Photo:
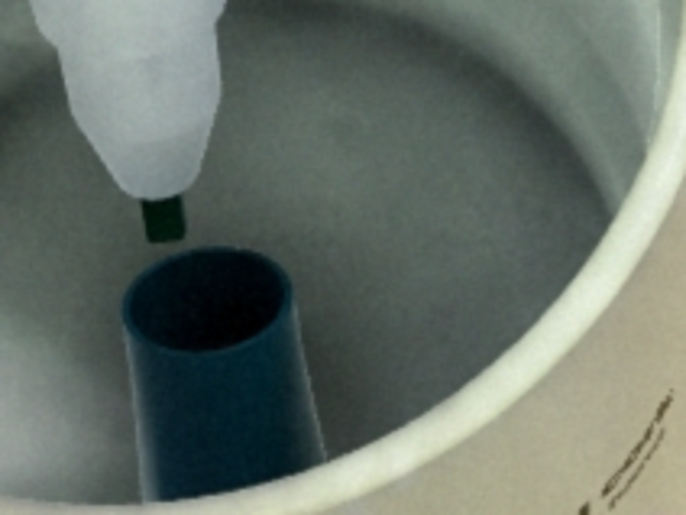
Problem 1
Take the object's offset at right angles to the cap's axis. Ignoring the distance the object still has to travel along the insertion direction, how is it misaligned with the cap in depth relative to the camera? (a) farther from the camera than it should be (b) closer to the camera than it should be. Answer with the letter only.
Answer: b

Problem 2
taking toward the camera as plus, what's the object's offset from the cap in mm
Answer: +6.8 mm

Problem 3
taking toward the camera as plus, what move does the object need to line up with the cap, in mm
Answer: -6.8 mm

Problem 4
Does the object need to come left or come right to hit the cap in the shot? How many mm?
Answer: Right, 2.3 mm

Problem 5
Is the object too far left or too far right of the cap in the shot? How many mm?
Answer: Left, 2.3 mm
